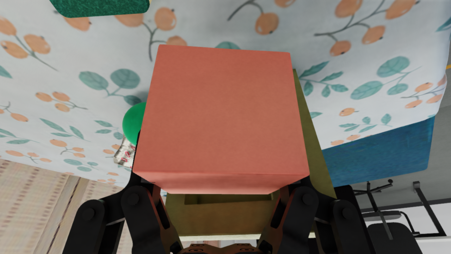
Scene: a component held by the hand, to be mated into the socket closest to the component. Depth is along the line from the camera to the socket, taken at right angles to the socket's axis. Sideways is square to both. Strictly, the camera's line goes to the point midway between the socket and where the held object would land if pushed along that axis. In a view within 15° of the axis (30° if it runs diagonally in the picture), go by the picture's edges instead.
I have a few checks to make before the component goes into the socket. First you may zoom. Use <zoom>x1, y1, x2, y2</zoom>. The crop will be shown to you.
<zoom>90, 30, 290, 230</zoom>
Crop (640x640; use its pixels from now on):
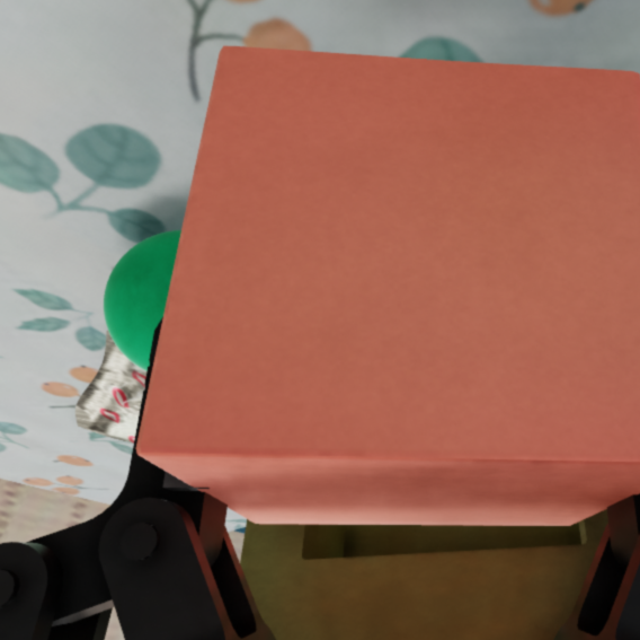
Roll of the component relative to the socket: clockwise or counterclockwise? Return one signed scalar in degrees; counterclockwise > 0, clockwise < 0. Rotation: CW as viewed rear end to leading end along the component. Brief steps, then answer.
Across its leading end, its midline runs from (269, 376) to (558, 383)
Matched to the socket, that would run from (269, 378) to (558, 381)
So it's rolled about 1° clockwise
Answer: -1
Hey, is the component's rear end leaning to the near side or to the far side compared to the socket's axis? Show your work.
Leading end at (416, 380)
50 mm back along its center line: (431, 284)
If it were straight, that would be at (358, 251)
The difference has a component of 51.9 px to the near side
At about 4.38 px/mm, that's 51.9 / 4.38 = 11.8 mm
Its rear end leans asin(11.8 / 50) = 14° that way, so its leading end points to the far side
Answer: Near side
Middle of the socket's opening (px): (437, 424)
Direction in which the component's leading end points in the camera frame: [-0.08, 0.43, 0.90]
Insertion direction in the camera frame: [0.19, 0.55, 0.81]
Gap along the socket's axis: 26.8 mm
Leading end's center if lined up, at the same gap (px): (418, 380)
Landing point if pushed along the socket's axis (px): (436, 424)
